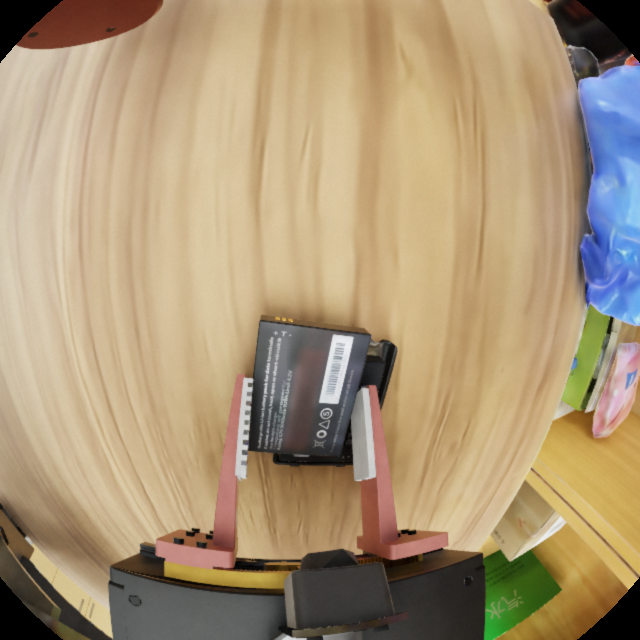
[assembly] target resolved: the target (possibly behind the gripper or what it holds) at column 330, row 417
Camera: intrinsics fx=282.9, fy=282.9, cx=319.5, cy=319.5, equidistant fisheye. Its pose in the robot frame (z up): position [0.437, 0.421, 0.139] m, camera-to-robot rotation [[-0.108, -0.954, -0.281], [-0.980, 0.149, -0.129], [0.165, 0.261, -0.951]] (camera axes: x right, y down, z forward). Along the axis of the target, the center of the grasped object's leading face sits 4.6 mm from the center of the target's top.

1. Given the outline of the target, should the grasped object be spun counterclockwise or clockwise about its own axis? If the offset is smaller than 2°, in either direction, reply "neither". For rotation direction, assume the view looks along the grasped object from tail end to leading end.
neither

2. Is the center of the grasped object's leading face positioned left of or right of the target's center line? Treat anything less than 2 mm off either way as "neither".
Left

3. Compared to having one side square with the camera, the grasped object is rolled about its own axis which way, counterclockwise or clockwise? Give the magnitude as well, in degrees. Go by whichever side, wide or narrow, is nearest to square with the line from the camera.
19° clockwise

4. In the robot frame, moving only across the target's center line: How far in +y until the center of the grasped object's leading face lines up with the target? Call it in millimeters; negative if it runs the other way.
-13

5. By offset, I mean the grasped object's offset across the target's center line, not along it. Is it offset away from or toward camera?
Toward

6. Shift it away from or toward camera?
Away

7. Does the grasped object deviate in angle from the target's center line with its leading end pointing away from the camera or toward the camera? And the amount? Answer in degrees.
0°

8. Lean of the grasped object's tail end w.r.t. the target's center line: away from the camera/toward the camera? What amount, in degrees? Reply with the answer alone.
0°

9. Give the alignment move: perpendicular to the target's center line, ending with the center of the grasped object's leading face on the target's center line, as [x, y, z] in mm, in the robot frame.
[-23.4, -12.6, 0.0]

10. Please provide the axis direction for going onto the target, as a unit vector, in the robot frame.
[0.00, 0.00, -1.00]

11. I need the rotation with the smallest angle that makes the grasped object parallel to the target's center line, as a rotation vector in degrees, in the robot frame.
[0, 0, 0]

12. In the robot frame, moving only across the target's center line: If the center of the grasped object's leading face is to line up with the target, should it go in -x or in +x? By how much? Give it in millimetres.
23 mm -x
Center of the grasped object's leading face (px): (302, 388)
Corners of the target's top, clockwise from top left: (293, 354), (387, 362), (358, 462), (279, 461)
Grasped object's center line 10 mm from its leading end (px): (304, 399)
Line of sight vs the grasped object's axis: 30°
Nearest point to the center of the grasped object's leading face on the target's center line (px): (332, 421)
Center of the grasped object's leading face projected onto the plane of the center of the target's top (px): (301, 384)
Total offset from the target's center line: 27 mm
